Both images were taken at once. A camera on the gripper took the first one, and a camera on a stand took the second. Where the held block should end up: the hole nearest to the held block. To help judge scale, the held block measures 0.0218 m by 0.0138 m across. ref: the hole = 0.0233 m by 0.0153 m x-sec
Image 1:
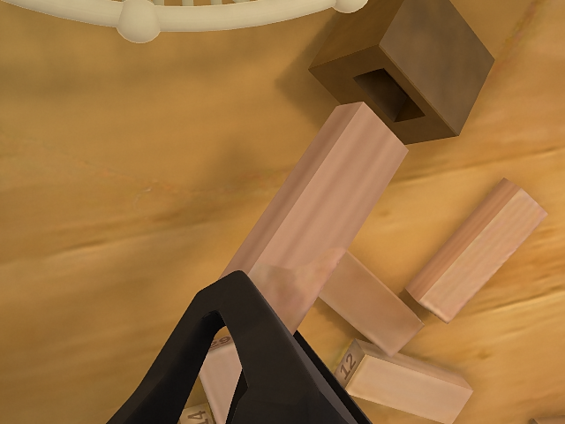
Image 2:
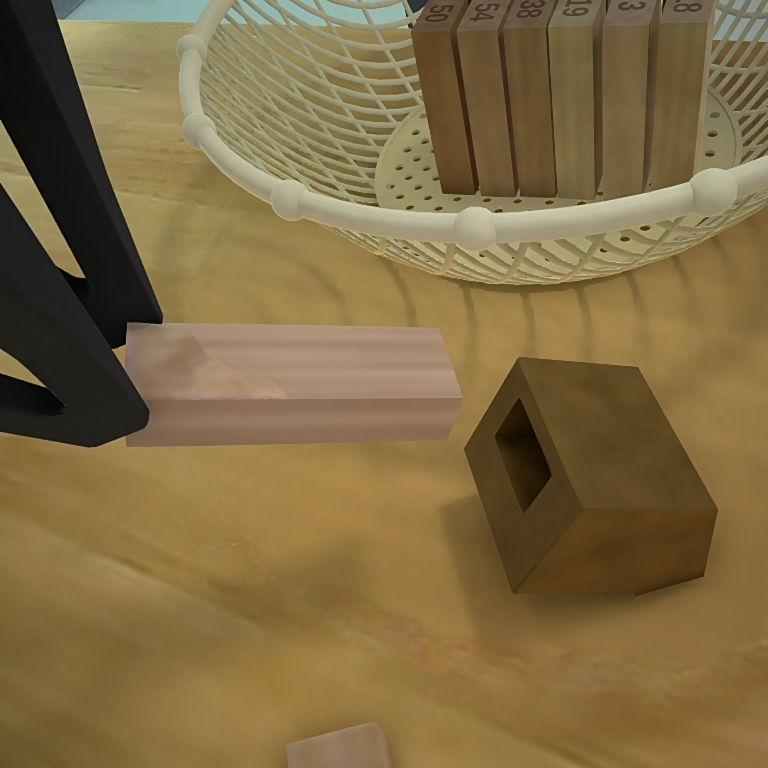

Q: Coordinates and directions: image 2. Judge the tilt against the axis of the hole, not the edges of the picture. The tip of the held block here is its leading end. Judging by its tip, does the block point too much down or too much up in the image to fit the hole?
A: up

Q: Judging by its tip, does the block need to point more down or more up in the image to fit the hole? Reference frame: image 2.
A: down

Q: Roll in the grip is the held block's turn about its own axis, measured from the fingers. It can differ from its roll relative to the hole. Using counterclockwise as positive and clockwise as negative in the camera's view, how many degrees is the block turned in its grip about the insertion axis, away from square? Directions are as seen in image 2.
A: +8°

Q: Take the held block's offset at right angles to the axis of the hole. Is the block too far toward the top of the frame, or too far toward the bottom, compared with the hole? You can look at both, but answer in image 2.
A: Too far toward the top

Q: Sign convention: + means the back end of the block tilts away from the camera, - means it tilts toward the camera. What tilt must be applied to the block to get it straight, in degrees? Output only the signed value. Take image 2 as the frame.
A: -6

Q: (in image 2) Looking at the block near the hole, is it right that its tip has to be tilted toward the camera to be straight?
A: No

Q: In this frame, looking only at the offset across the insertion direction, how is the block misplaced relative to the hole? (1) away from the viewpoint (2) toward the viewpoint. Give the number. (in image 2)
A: 2

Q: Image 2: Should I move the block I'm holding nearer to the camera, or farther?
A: I should move it farther.

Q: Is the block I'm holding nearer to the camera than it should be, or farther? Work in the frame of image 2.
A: It's nearer than it should be.
